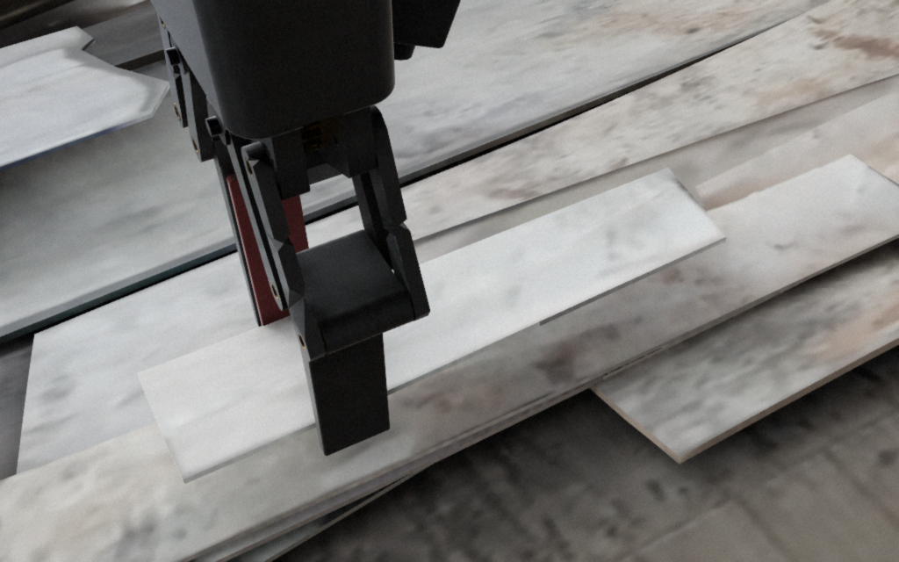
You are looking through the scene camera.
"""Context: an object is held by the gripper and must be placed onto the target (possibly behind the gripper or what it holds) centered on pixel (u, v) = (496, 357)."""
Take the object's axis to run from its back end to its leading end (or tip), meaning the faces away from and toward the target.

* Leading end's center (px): (463,302)
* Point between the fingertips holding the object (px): (319,371)
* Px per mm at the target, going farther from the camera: 2.0
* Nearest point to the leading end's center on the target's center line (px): (490,313)
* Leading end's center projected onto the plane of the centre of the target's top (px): (471,346)
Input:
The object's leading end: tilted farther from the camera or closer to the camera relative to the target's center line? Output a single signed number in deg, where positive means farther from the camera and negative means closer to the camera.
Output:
-1.2
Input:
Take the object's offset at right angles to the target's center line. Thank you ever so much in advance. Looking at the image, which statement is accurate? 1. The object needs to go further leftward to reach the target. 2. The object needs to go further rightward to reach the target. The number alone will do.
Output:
2
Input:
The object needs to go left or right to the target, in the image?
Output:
Right
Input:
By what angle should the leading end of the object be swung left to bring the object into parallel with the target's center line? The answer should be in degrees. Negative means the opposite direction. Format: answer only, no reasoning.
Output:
-1.3
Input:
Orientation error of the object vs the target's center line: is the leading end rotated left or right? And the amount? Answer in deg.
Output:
Left, 1.3°
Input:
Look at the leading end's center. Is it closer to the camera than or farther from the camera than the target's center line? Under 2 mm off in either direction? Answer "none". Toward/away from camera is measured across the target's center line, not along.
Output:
Farther
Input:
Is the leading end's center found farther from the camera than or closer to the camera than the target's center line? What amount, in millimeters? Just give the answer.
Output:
Farther, 8 mm
